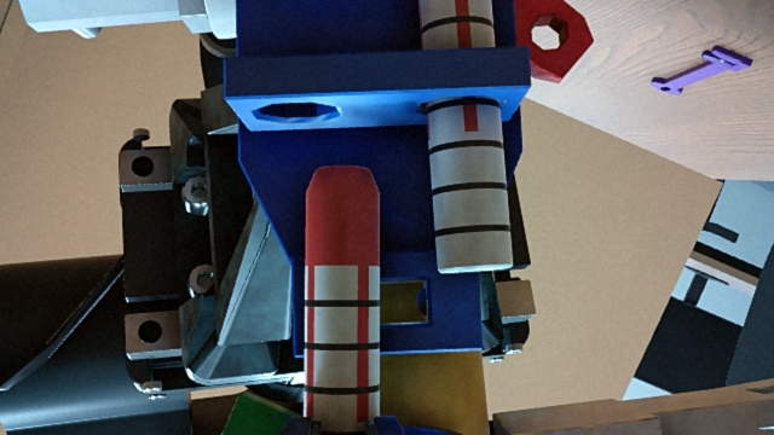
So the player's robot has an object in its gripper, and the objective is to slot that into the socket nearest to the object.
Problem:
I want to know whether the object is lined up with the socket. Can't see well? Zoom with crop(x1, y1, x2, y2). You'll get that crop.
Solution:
crop(180, 35, 580, 435)
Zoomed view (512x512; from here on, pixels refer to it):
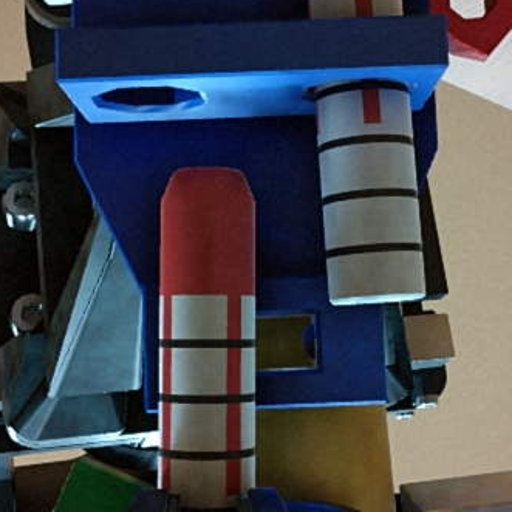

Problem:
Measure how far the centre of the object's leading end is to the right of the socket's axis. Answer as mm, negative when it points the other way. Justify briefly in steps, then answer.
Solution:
Leading end at (208, 171), socket at (150, 99)
Gap along the axis ≈ 7.2 mm
Pushed straight in, it lands at (204, 98)
Its miss has a component of 54.7 px to the right
Scale that way ≈ 10.41 px/mm
Offset = 54.7 / 10.41 = 5.3 mm
Final answer: +5.3

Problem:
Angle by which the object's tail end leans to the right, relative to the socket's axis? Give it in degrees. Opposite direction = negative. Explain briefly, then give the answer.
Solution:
Leading end at (208, 171)
30 mm back along its center line: (206, 489)
If it were straight, that would be at (224, 489)
The difference has a component of 17.5 px to the left
At about 10.74 px/mm, that's 17.5 / 10.74 = 1.6 mm
Its tail end leans asin(1.6 / 30) = 3° that way, so its leading end points to the right
Final answer: -3

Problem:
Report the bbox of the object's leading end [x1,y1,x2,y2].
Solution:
[167, 165, 248, 177]

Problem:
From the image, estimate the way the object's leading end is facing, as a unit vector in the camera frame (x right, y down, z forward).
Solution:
[0.00, -1.00, 0.09]
